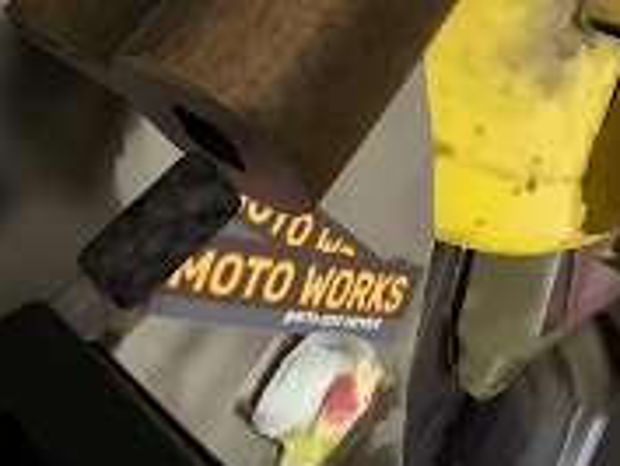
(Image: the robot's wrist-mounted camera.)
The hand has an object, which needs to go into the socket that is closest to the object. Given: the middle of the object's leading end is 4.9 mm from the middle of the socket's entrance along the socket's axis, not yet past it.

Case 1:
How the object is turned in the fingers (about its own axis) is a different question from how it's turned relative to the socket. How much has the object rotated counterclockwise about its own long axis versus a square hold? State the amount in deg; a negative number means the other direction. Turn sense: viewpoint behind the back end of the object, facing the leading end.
-7
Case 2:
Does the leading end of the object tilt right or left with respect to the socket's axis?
right
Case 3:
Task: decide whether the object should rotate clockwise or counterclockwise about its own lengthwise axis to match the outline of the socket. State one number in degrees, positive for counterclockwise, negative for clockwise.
-6
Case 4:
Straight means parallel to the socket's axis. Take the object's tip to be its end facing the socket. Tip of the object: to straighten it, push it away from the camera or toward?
Away
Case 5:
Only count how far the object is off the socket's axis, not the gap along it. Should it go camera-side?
No.
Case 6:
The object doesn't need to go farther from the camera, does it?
Yes, it does.
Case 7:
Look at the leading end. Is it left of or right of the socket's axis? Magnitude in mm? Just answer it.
right, 3.9 mm
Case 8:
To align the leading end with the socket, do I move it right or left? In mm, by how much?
left, 3.9 mm
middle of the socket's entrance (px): [209, 139]
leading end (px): [222, 173]
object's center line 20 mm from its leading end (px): [98, 289]
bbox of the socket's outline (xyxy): [172, 104, 246, 172]
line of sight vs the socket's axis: 75°
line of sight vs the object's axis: 85°
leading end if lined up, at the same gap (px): [186, 167]
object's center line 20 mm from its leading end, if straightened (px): [116, 306]
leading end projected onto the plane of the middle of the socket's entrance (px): [246, 142]
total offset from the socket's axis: 10.4 mm
